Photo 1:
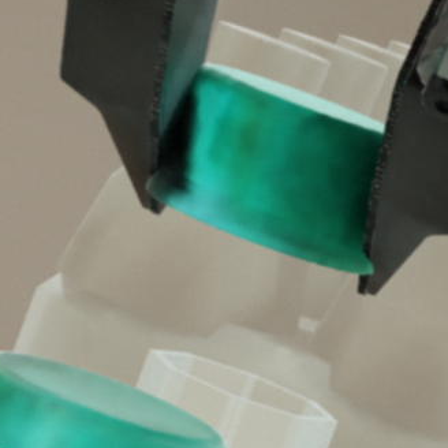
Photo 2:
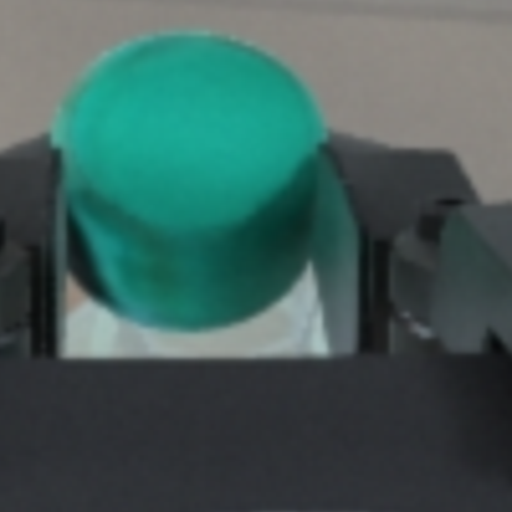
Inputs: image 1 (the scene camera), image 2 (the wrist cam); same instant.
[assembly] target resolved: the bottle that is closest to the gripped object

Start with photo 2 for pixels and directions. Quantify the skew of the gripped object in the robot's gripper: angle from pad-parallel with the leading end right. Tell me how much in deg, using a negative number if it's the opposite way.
0
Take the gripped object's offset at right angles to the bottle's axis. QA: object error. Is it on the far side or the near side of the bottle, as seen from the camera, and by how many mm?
Near side, 3.3 mm
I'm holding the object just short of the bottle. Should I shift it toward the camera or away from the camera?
I should shift it away from the camera.
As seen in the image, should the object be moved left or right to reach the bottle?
Right
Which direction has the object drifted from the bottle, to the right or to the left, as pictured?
It has drifted to the left.
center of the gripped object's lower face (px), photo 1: [259, 232]
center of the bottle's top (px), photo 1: [243, 385]
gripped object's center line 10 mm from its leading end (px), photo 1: [286, 158]
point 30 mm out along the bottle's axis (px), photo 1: [327, 164]
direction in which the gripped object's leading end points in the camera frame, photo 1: [-0.34, 0.93, 0.13]
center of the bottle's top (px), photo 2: [218, 285]
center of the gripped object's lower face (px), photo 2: [186, 220]
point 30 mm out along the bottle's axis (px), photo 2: [230, 146]
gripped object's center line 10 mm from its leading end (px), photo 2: [188, 171]
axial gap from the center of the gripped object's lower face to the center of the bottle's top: 19.1 mm
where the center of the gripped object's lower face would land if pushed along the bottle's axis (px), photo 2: [181, 305]
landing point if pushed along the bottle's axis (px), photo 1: [205, 373]
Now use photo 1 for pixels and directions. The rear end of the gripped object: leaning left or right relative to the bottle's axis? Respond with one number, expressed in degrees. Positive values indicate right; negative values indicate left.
0
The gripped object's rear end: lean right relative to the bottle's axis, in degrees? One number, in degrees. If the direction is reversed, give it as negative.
0
